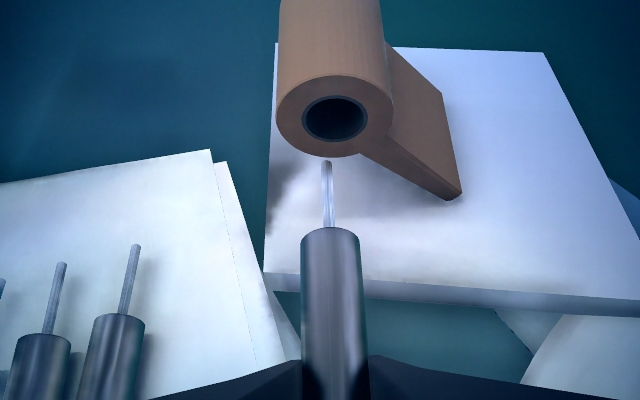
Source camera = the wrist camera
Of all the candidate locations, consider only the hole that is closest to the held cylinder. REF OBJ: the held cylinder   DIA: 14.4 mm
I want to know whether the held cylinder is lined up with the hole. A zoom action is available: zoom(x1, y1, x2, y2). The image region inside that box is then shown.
zoom(110, 10, 470, 370)
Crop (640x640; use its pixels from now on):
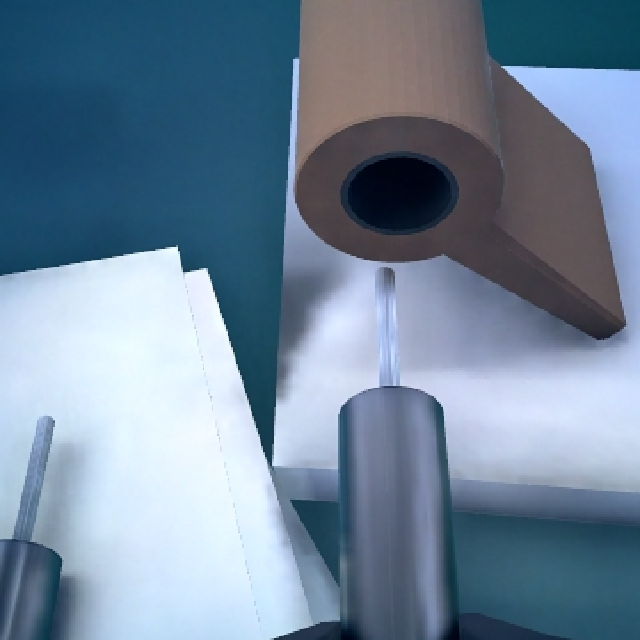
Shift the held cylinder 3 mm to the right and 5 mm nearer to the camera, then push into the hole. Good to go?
Not yet. Tilt the held cylinder's rear end 2° further from the camera, pivoting on its leading end. Then make that move, and slide it straight in.
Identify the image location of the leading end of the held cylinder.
(384,271)
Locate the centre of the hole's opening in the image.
(399,195)
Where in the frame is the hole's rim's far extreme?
(400,230)
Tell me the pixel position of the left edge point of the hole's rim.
(347,197)
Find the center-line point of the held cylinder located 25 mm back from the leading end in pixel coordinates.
(390,405)
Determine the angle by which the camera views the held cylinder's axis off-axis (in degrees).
48
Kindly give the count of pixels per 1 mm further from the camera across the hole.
4.5
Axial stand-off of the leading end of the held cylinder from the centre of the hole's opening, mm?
11 mm
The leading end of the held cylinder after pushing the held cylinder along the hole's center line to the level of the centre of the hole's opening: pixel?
(382,218)
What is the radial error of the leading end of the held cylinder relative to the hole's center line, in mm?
6
